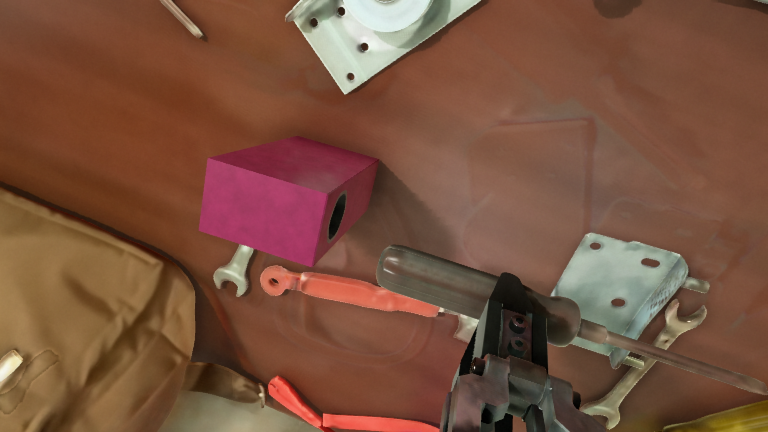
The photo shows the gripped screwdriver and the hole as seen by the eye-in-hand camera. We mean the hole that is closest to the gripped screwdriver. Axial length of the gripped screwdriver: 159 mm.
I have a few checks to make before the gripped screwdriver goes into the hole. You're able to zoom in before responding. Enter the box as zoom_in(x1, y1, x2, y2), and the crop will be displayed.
zoom_in(230, 70, 540, 380)
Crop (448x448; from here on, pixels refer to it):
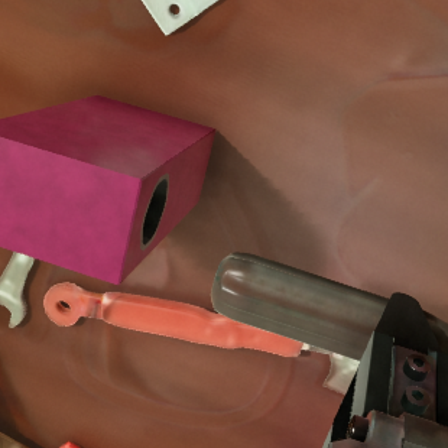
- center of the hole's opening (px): [155, 211]
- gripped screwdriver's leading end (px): [216, 278]
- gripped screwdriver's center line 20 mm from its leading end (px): [279, 298]
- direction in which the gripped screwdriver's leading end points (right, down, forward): [-0.95, -0.29, 0.14]
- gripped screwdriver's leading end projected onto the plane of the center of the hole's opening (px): [137, 253]
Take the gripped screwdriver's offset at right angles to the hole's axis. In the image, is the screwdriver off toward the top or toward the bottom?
Bottom
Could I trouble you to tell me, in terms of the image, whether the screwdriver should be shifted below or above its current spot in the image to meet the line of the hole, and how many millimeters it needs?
Above, 13.9 mm
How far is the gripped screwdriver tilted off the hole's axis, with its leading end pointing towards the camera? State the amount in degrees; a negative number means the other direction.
-1
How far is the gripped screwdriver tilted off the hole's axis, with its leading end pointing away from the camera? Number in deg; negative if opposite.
1
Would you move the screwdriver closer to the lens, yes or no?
No
